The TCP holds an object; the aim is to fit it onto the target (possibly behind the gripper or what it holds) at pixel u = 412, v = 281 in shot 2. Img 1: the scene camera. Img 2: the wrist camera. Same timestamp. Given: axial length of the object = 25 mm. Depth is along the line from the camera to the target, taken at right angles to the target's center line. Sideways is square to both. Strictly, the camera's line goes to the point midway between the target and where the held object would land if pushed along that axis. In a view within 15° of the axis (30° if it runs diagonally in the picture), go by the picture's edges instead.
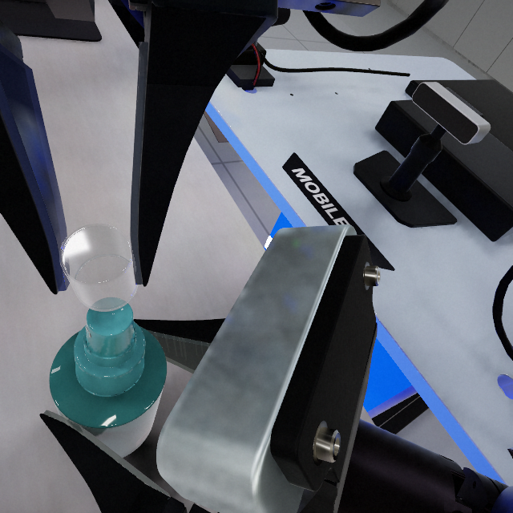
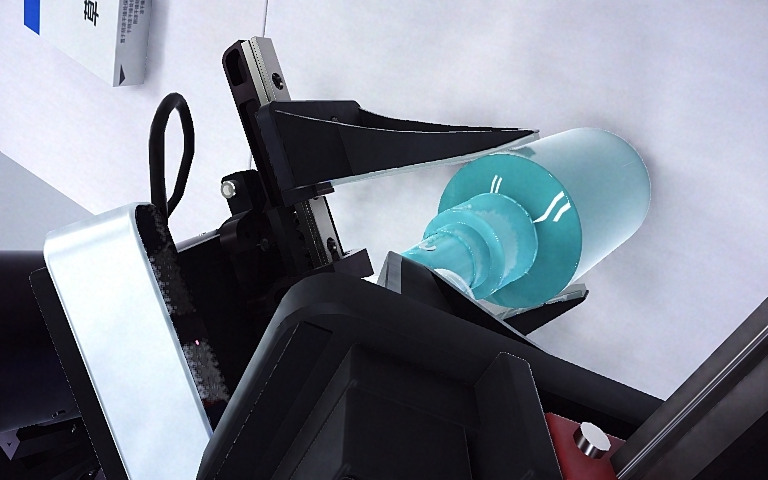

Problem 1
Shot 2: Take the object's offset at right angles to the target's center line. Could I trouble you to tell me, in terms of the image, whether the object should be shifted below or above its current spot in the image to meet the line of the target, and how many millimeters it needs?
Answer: Above, 10 mm
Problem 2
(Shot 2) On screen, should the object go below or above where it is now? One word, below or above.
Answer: above
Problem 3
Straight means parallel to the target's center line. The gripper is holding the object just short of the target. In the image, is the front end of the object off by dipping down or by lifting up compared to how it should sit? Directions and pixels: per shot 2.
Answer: down
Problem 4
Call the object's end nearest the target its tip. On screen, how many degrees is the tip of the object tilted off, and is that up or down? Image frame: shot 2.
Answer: 15°, down
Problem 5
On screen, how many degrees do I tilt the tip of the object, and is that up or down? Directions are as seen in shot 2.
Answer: 15°, up
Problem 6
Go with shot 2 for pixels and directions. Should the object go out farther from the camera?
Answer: Yes
